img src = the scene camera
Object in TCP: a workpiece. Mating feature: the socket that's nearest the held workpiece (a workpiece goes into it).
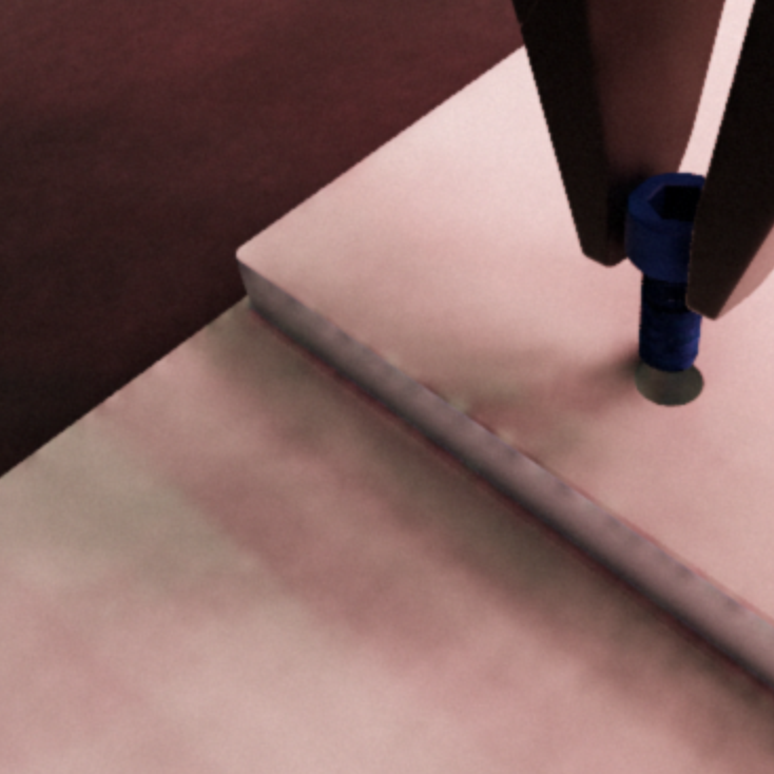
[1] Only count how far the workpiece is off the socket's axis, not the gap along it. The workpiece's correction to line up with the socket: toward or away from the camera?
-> Toward
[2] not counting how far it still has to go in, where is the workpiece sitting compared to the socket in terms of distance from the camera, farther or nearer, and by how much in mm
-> farther, 4.9 mm
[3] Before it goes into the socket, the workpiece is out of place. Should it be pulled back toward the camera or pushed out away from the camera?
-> Pulled back
